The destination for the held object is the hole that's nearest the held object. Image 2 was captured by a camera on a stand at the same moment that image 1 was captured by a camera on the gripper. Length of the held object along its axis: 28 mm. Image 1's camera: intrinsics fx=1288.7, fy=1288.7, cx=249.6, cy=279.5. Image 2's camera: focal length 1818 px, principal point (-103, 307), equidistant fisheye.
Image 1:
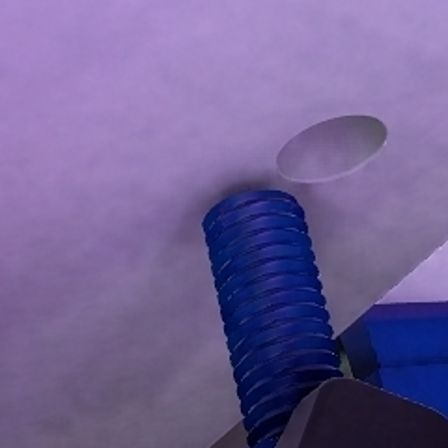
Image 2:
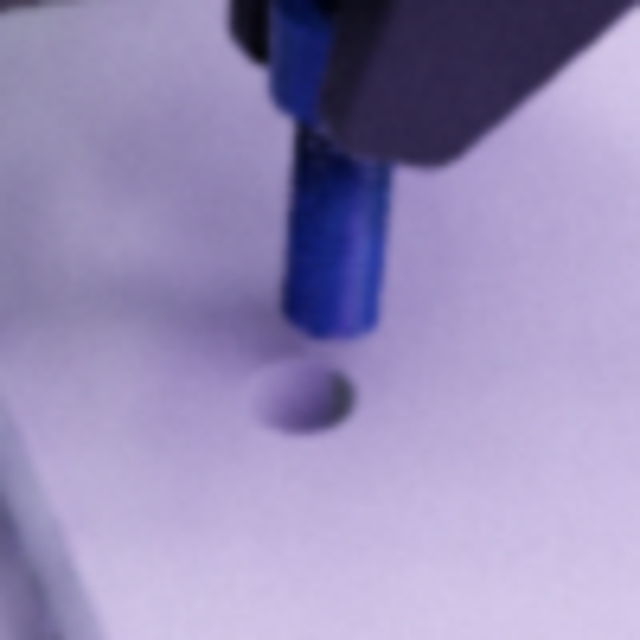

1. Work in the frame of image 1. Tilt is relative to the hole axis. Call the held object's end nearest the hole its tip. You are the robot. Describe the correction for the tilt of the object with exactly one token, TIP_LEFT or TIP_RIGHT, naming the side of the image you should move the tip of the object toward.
TIP_LEFT
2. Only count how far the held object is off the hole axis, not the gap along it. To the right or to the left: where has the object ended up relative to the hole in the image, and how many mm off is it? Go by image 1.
To the left, 7.6 mm
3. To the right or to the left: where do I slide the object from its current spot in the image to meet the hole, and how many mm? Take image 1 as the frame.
To the right, 7.6 mm
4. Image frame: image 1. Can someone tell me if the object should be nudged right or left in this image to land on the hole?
It should be nudged right.
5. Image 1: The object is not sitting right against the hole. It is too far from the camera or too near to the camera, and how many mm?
Too far from the camera, by 1.0 mm.
